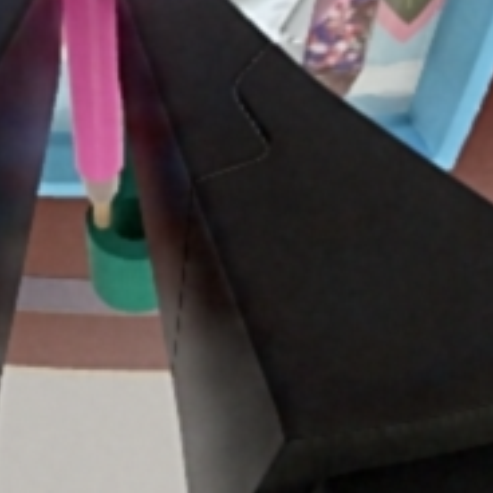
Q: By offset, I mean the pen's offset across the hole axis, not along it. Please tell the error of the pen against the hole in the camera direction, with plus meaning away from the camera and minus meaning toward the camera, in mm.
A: -1 mm
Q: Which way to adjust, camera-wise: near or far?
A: Far.
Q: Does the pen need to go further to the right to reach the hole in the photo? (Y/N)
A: Y
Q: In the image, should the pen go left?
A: No
